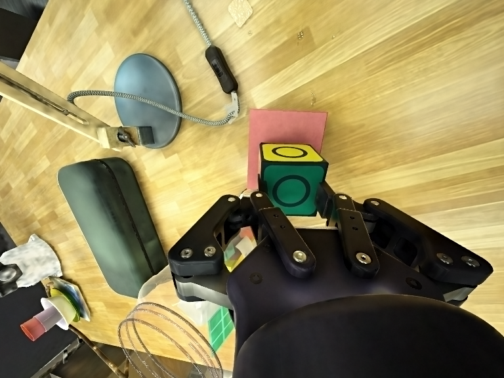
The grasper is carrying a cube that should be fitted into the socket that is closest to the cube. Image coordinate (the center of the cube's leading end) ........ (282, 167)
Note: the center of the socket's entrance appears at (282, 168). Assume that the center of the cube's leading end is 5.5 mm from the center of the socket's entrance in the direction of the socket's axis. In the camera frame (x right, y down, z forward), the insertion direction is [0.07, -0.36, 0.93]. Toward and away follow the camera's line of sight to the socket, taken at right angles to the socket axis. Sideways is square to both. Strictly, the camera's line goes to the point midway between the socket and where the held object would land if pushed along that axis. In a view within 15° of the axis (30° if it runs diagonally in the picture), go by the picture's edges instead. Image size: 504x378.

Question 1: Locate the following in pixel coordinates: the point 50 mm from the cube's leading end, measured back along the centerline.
(290, 189)
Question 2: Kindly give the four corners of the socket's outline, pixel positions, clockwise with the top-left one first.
(260, 142), (310, 145), (303, 191), (257, 188)
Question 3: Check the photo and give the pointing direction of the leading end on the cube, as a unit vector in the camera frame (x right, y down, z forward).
[0.01, -0.48, 0.88]
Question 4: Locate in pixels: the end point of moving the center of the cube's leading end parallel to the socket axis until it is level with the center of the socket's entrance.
(282, 166)
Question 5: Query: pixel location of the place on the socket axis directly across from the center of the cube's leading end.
(283, 169)
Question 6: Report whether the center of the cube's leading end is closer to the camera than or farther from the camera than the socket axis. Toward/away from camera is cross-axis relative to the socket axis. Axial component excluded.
closer
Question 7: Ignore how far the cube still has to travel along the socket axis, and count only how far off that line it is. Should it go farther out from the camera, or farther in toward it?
Farther out from the camera, 3 mm.
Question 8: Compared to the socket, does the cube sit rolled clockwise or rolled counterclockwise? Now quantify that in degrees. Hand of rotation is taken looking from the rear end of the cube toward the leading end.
counterclockwise, 1.1°
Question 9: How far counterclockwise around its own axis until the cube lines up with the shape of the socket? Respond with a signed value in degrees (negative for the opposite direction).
-1.1
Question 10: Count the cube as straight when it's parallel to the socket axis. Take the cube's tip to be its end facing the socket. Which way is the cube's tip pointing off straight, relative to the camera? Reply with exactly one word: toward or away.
toward
